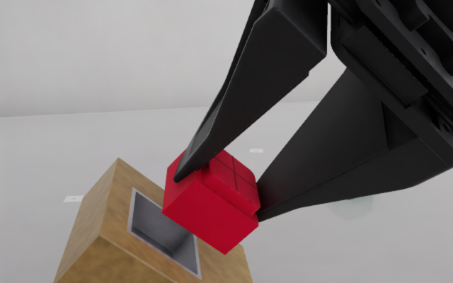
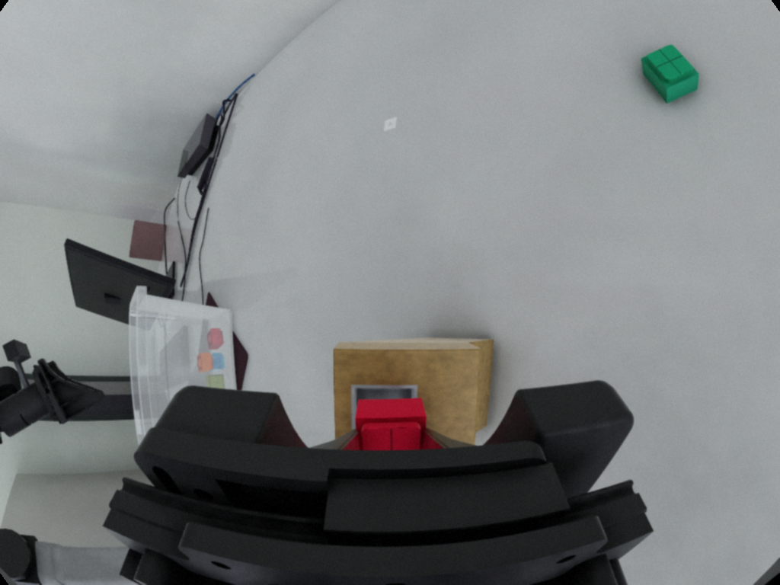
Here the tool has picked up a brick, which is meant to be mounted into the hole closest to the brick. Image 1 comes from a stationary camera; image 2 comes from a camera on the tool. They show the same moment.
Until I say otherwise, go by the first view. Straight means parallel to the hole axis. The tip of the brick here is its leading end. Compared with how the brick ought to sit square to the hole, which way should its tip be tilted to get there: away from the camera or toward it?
Toward it
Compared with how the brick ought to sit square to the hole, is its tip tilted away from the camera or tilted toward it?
Away from the camera
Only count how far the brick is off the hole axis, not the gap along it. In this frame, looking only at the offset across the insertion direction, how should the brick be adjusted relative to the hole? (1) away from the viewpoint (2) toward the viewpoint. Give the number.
2
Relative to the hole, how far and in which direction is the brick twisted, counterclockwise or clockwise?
It's twisted 2° counterclockwise.
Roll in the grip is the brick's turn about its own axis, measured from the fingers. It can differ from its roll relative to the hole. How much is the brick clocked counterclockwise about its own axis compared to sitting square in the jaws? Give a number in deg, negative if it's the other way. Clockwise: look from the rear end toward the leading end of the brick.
1
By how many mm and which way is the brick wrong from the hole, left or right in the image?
2.9 mm right
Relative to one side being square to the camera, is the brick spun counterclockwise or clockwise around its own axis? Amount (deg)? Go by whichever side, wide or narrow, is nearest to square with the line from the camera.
26° counterclockwise
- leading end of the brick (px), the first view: [194, 209]
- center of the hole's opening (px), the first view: [165, 231]
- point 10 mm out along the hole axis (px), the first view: [180, 214]
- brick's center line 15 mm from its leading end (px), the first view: [219, 186]
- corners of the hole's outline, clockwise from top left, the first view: [135, 191], [192, 230], [197, 275], [130, 231]
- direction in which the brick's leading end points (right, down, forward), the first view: [-0.68, 0.66, 0.32]
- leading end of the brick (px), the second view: [390, 425]
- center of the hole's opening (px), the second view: [384, 415]
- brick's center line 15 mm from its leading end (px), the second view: [391, 441]
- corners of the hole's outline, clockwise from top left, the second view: [354, 387], [414, 388], [412, 441], [355, 441]
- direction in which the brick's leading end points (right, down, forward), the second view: [-0.02, -0.14, 0.99]
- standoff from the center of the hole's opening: 15.1 mm
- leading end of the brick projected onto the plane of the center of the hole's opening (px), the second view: [389, 415]
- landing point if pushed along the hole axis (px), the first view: [171, 234]
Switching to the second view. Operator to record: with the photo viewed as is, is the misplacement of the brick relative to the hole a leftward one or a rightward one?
Rightward
